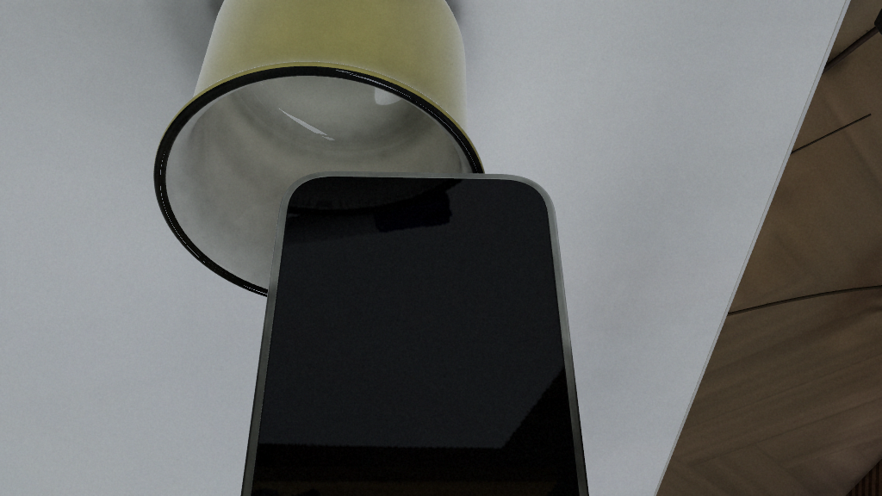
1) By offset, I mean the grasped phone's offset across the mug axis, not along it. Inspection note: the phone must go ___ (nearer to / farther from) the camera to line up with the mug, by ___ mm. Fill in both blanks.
Farther from, 14.4 mm

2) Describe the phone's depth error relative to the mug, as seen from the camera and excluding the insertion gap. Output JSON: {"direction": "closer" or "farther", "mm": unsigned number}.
{"direction": "closer", "mm": 14.4}

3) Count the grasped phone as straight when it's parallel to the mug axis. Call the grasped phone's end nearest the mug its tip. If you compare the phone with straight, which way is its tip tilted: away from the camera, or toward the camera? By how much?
Toward the camera, 8 degrees

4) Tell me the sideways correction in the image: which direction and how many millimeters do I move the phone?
Left, 26.9 mm

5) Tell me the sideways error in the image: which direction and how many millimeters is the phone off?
Right, 26.9 mm

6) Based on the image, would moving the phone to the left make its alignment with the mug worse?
No
